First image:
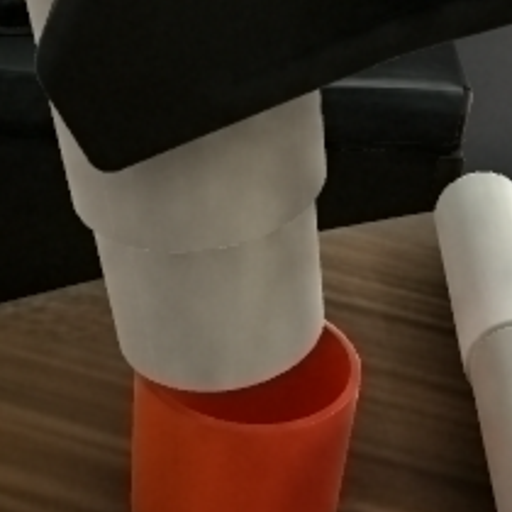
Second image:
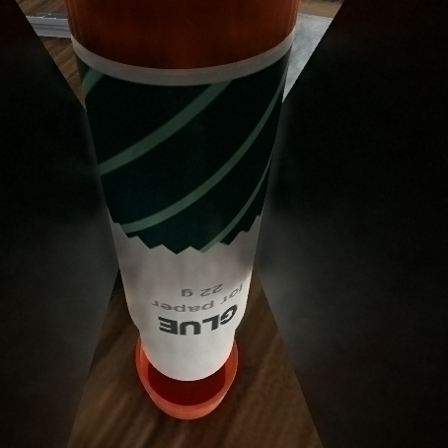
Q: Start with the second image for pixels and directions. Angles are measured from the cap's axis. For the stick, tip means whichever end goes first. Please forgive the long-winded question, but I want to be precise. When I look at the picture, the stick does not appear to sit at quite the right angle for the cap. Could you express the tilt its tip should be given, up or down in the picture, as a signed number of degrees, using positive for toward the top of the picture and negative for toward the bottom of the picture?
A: +11°
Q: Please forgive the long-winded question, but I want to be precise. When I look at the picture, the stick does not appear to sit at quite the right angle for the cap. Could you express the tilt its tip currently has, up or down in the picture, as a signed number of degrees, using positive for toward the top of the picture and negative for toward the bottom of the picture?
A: -11°
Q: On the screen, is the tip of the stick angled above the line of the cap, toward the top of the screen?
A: No
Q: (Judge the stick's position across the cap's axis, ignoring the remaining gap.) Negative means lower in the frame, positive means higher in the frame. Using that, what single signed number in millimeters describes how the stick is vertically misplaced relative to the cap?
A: +3.7 mm
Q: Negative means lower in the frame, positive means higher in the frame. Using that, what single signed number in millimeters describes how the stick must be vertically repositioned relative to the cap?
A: -3.7 mm
